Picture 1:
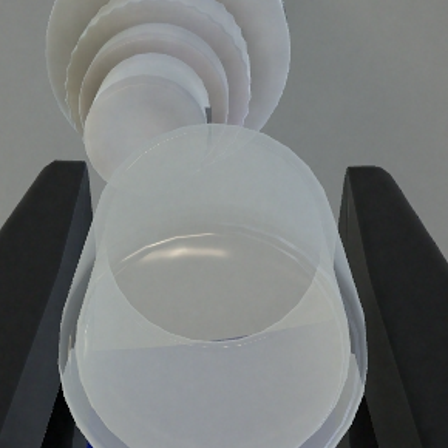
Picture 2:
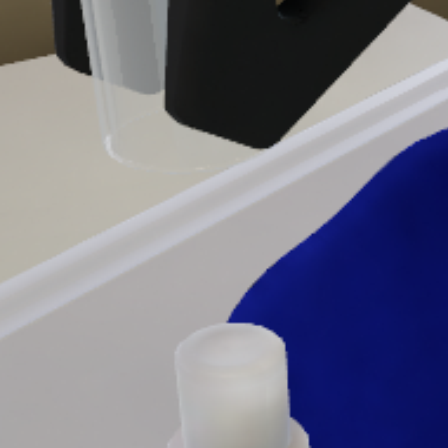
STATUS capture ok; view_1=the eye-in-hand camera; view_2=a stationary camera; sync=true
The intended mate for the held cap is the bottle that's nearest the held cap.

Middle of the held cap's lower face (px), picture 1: (213, 239)
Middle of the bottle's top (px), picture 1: (145, 139)
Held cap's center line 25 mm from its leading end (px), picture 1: (212, 356)
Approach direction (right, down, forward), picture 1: [0.06, -0.28, 0.96]
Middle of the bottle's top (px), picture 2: (229, 346)
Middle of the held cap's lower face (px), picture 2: (194, 138)
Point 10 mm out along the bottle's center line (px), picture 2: (223, 273)
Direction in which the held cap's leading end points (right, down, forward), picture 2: [0.04, 0.85, 0.53]
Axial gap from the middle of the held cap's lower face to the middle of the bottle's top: 24.2 mm
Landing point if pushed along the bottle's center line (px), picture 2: (210, 317)
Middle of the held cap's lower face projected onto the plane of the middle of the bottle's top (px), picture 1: (216, 161)
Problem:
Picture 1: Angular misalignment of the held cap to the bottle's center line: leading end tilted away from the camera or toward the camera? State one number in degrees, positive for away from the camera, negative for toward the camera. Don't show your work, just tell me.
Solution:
1.6
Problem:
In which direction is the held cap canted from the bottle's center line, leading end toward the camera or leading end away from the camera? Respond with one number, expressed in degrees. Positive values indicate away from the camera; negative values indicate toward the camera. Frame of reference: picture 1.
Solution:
1.6
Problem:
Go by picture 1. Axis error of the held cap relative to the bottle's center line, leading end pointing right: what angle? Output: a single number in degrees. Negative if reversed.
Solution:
-0.4
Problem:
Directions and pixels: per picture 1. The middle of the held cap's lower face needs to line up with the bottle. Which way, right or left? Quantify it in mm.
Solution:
Left, 8.0 mm
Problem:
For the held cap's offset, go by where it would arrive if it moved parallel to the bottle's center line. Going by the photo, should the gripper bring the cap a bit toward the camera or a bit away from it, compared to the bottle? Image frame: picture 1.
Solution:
A bit toward the camera, 1.4 mm.
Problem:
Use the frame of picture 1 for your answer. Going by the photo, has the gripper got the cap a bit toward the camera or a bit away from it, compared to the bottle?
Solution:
A bit away from the camera, 1.4 mm.
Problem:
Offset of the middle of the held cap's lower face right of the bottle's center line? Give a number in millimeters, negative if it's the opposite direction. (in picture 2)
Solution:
-2.1
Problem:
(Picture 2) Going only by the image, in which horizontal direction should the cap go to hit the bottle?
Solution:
Rightward
